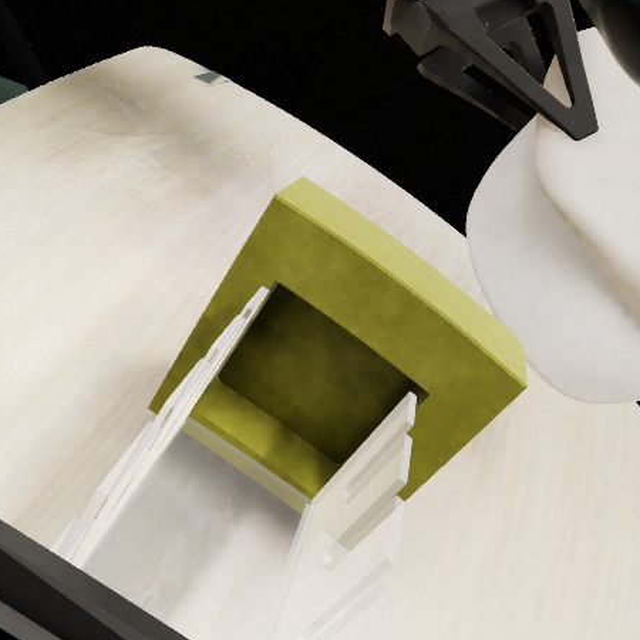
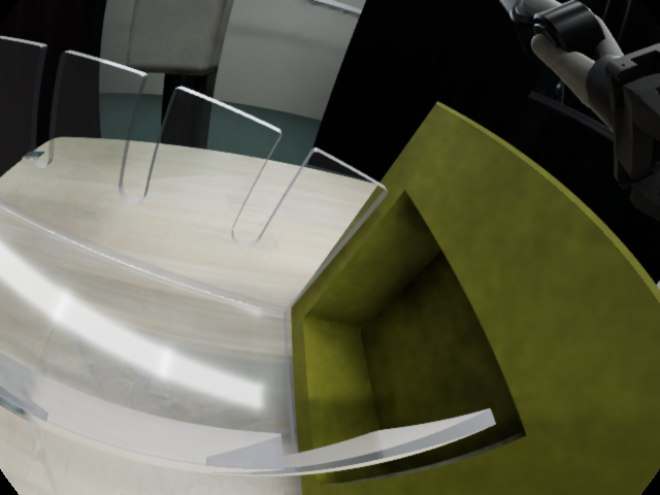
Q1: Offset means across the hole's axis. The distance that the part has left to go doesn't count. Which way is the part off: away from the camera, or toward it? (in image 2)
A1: away

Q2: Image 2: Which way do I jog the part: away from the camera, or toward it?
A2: toward

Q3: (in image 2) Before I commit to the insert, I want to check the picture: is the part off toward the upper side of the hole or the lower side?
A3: It's off toward the upper side in the picture.

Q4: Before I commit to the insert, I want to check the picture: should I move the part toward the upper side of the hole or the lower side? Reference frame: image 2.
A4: Move it toward the lower side in the picture.

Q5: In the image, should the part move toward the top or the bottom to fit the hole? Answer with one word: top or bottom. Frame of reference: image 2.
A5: bottom

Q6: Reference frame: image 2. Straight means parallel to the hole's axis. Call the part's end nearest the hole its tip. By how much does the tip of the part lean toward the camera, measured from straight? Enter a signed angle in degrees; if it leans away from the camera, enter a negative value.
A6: -4°
